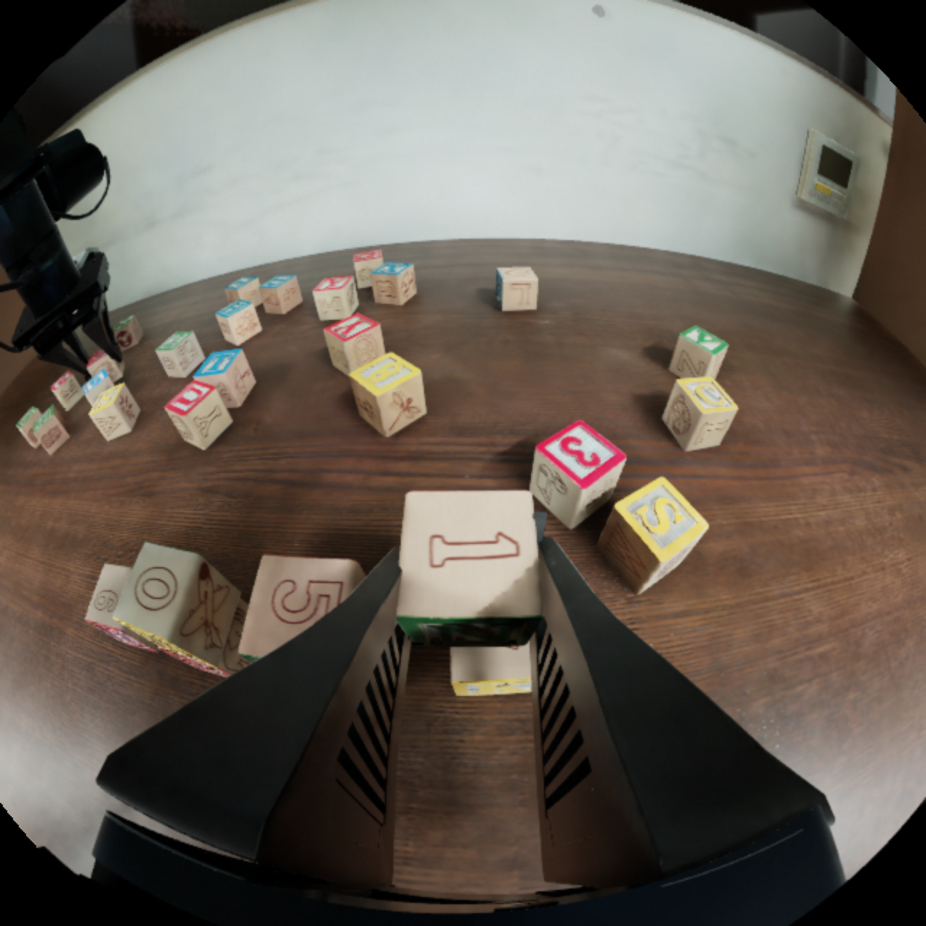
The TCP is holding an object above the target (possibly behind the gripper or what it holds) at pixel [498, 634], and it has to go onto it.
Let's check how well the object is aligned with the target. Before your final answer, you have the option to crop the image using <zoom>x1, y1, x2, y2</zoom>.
<zoom>350, 480, 590, 720</zoom>
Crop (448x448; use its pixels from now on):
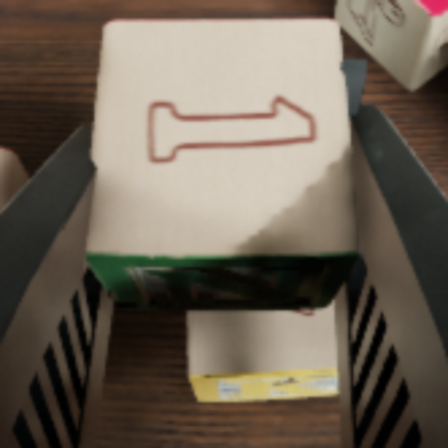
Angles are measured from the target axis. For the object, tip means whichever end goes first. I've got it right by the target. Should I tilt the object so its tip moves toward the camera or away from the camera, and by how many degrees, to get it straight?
Tip toward the camera, 4°
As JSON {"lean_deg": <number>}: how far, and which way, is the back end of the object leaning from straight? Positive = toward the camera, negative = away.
{"lean_deg": 4}
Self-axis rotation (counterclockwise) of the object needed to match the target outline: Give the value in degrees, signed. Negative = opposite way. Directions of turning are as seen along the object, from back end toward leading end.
2
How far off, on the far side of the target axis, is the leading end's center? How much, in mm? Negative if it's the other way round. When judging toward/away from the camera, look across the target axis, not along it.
6
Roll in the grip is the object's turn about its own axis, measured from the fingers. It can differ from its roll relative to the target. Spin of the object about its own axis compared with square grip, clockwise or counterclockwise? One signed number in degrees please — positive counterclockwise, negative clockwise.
-1
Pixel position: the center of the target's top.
[277, 288]
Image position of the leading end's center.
[223, 213]
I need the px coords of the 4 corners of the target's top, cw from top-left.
[186, 210], [356, 201], [376, 367], [188, 378]
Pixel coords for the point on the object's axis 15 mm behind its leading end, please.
[222, 176]
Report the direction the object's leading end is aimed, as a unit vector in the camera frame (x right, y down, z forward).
[0.03, 0.61, 0.79]
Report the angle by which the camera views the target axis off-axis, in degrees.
17
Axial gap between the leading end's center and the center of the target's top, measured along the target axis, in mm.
19 mm
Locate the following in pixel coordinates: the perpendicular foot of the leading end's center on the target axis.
[282, 251]
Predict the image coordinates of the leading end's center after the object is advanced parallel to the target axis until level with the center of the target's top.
[226, 254]
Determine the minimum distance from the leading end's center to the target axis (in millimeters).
10
